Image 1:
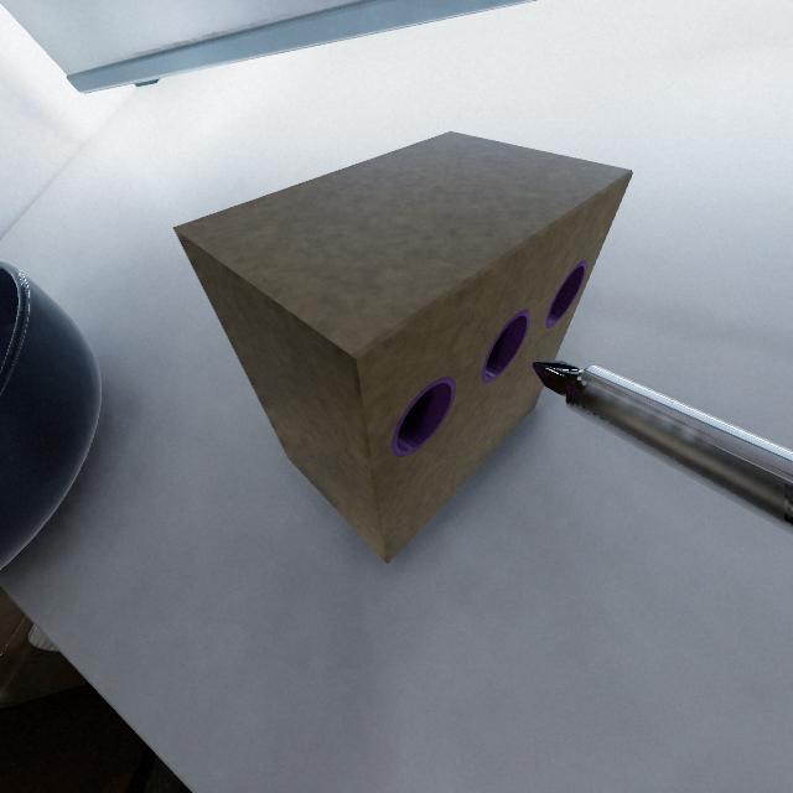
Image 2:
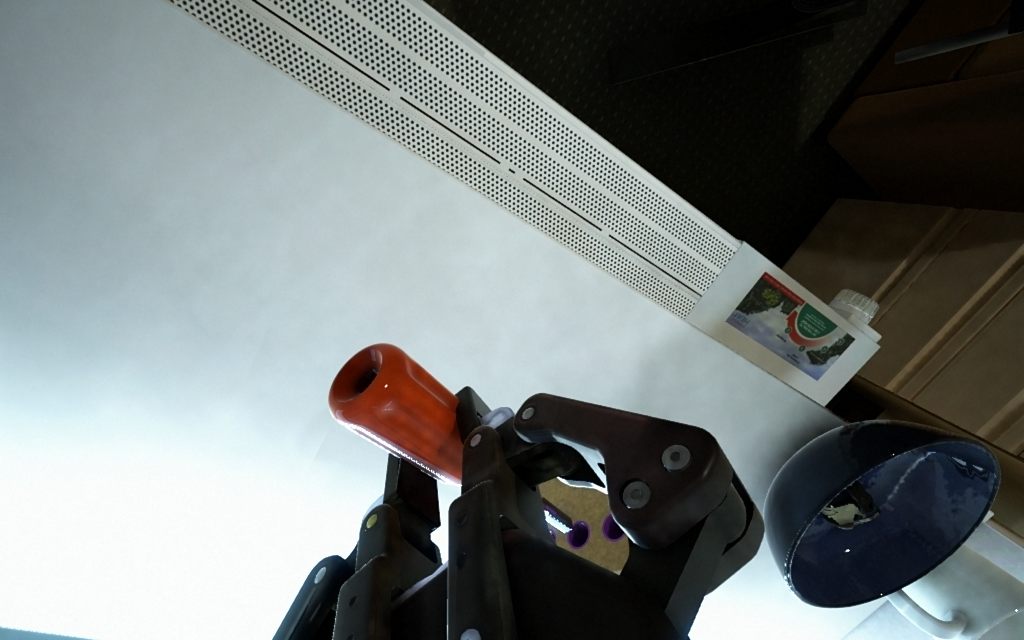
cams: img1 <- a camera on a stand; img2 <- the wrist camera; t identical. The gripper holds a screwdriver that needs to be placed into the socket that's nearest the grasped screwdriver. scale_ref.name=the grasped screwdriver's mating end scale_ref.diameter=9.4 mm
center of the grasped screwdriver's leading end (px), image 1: [533, 363]
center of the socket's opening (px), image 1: [506, 347]
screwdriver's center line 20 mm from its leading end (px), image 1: [628, 410]
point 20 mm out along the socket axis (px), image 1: [597, 395]
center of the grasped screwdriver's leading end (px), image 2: [572, 528]
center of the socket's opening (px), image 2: [578, 534]
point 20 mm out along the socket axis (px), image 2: [560, 519]
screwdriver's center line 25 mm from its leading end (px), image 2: [556, 517]
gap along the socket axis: 6.5 mm
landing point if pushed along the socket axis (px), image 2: [577, 533]
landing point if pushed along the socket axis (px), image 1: [507, 349]
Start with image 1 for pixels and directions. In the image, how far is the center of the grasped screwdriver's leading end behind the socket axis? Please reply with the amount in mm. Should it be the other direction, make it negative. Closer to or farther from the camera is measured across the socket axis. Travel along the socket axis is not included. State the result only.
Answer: 0.9
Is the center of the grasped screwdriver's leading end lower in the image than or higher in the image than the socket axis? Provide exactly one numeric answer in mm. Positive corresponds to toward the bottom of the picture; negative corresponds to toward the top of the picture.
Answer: 0.3
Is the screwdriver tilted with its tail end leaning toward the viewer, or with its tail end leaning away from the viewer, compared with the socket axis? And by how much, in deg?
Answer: 17.1° toward
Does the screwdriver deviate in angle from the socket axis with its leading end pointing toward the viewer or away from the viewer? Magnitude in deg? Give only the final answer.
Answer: 17.1° away
